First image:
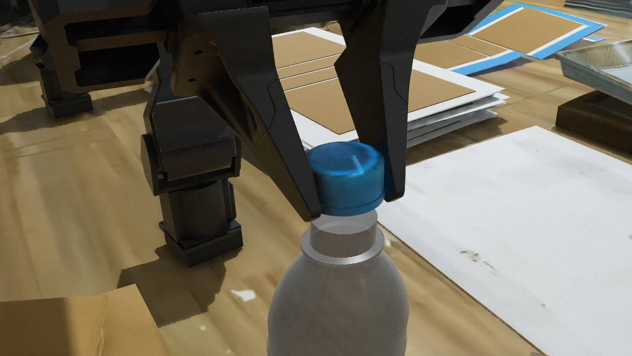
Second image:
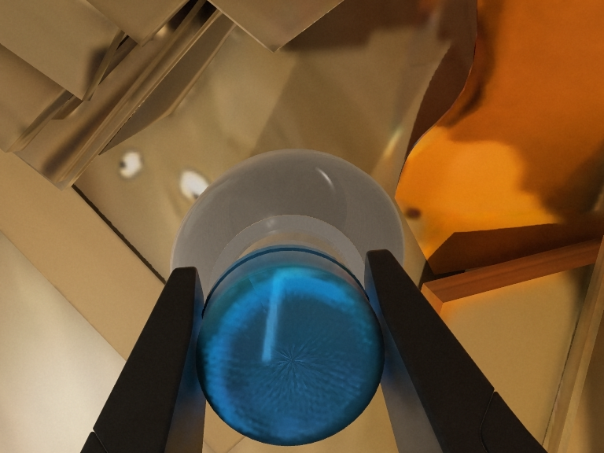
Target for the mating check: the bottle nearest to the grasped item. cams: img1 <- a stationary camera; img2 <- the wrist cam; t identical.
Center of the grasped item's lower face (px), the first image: [342, 194]
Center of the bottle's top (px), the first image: [344, 215]
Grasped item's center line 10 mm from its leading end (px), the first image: [342, 171]
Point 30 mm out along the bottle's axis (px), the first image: [343, 145]
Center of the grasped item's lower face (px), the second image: [287, 329]
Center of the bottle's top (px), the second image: [288, 305]
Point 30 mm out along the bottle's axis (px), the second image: [297, 358]
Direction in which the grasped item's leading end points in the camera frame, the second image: [-0.07, -0.16, 0.98]
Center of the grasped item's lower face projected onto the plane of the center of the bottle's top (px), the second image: [285, 316]
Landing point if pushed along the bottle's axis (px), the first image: [343, 212]

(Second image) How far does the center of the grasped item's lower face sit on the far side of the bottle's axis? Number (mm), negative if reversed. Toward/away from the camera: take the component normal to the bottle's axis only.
2
